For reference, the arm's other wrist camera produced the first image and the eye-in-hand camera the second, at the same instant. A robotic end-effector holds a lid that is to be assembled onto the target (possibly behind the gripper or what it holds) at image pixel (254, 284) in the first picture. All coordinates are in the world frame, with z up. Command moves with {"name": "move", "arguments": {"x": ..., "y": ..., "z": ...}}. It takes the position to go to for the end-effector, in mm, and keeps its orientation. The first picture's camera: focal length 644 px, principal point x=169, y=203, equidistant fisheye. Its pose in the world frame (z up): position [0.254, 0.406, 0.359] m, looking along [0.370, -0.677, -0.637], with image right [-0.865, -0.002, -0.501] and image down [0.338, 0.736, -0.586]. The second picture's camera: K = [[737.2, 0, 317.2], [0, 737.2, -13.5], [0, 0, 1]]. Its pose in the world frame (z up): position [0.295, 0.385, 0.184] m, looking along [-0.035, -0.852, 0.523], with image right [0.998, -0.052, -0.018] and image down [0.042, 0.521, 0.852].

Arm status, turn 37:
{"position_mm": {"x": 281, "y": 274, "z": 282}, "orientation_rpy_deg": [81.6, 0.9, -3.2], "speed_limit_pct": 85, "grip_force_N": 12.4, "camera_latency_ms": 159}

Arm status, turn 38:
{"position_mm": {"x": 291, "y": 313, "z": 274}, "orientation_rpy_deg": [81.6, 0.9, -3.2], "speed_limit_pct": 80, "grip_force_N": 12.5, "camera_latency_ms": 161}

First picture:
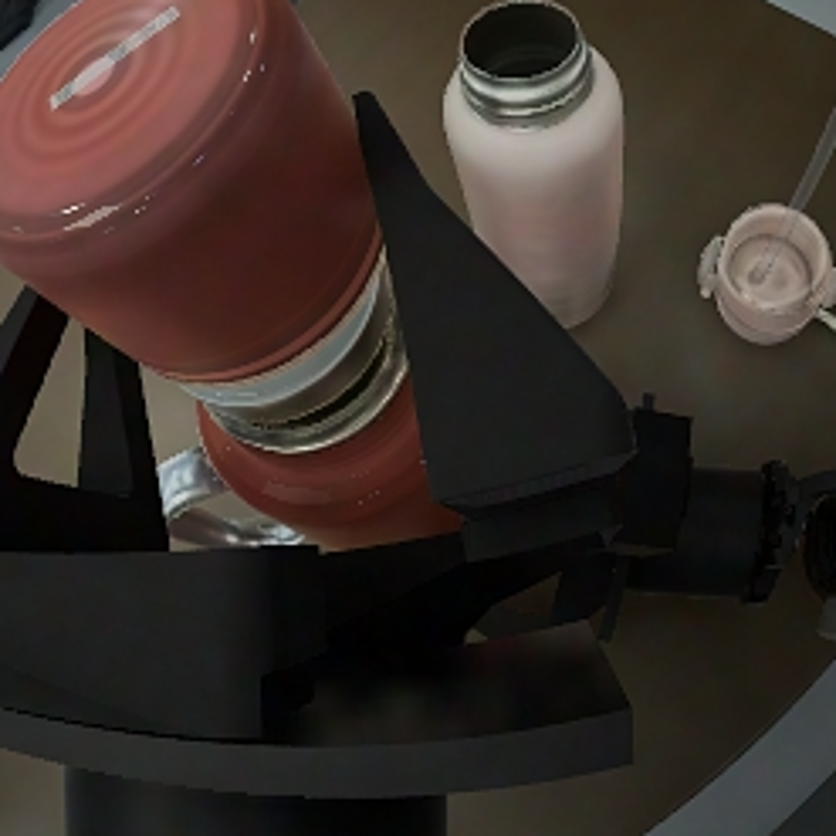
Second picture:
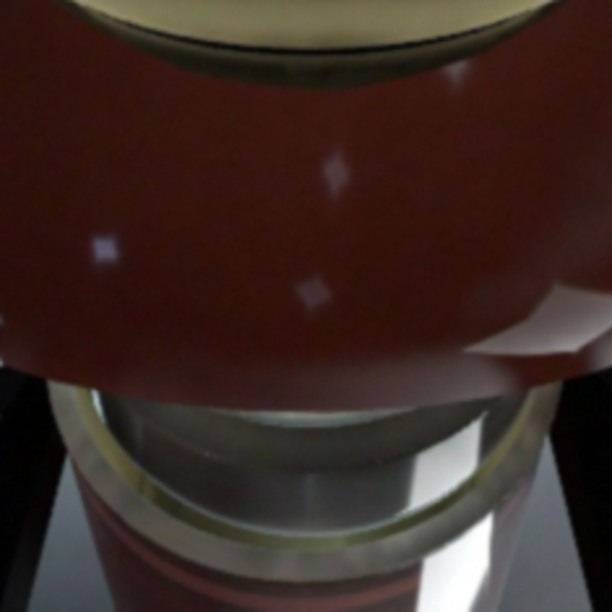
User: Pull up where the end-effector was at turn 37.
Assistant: {"x": 281, "y": 274, "z": 282}

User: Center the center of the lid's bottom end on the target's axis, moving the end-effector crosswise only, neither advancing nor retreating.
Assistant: {"name": "move", "arguments": {"x": 292, "y": 319, "z": 274}}
